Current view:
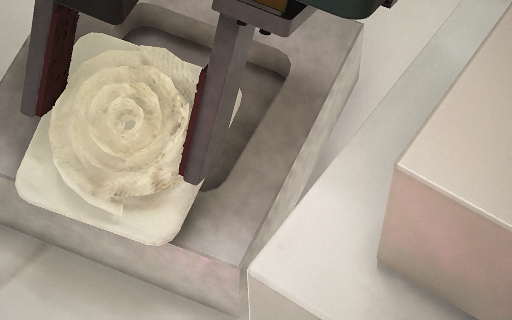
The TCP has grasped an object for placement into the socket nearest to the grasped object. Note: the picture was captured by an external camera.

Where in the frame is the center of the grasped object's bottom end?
[129, 140]
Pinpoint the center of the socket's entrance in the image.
[175, 96]
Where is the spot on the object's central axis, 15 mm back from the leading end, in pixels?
[119, 128]
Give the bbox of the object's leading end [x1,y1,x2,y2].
[9, 27, 249, 258]
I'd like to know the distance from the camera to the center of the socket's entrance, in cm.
70.3 cm
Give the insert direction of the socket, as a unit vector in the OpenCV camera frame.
[-0.02, 0.53, 0.85]
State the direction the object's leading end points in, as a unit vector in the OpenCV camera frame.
[0.14, 0.28, 0.95]
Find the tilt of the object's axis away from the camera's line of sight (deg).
21
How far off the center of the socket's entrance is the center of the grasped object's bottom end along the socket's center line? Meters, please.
0.0162 m
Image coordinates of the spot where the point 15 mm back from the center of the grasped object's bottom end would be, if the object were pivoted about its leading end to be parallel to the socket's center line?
[127, 116]
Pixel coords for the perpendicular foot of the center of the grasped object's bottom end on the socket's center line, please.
[174, 70]
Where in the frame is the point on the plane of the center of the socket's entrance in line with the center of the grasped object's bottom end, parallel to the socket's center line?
[130, 166]
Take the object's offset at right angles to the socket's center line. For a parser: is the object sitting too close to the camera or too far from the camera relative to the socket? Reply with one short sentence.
It is too close to the camera.
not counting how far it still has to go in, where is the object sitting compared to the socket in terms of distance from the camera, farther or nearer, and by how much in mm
nearer, 28.0 mm
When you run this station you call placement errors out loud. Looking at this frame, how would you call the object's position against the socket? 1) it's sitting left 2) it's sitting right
1
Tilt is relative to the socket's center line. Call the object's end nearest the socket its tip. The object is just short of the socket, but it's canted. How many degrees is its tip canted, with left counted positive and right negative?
-10°
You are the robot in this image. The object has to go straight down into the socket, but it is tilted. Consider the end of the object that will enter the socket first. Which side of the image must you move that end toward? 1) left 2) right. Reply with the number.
1
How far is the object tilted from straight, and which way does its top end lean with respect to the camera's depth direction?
15 degrees, top end toward the camera
